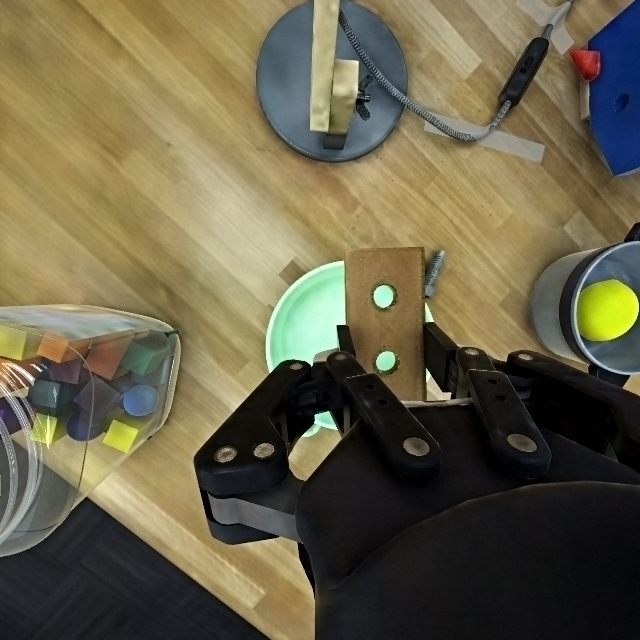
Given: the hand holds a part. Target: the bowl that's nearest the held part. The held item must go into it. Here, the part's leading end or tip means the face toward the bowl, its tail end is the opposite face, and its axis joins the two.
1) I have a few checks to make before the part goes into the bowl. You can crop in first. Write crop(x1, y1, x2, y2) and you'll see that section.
crop(190, 120, 560, 490)
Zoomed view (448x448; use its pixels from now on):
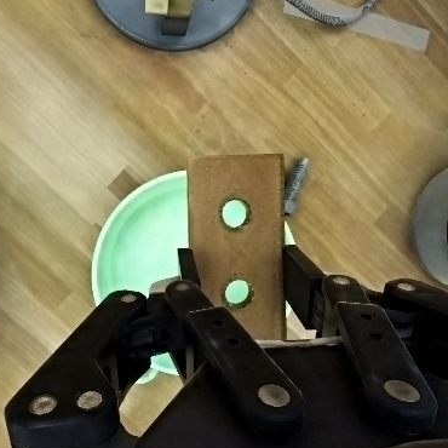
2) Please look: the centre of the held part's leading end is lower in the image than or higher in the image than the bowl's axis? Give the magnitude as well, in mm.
Higher, 28.2 mm
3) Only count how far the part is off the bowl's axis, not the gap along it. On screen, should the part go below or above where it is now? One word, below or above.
below
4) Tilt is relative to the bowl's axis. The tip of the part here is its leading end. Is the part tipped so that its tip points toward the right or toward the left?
Its tip points toward the right.
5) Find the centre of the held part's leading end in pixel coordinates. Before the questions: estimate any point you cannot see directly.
[233, 253]
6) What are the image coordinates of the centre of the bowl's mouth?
[197, 275]
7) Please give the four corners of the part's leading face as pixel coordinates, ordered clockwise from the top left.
[185, 159], [277, 156], [280, 344], [190, 347]
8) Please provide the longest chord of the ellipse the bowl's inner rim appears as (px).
199 px
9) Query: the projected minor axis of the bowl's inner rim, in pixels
194 px
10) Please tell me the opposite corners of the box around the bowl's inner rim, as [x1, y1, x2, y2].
[97, 175, 294, 371]
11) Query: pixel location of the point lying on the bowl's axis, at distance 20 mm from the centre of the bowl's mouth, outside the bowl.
[202, 281]
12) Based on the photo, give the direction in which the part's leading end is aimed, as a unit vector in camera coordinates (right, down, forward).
[0.01, -0.05, 1.00]
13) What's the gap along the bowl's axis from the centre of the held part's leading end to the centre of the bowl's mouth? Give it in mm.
Hard to tell from nearly end-on: probably 92 to 121 mm. A look from the side would help.
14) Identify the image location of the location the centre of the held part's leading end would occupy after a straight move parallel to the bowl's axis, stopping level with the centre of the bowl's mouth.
[198, 237]
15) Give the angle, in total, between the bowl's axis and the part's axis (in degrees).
5 degrees
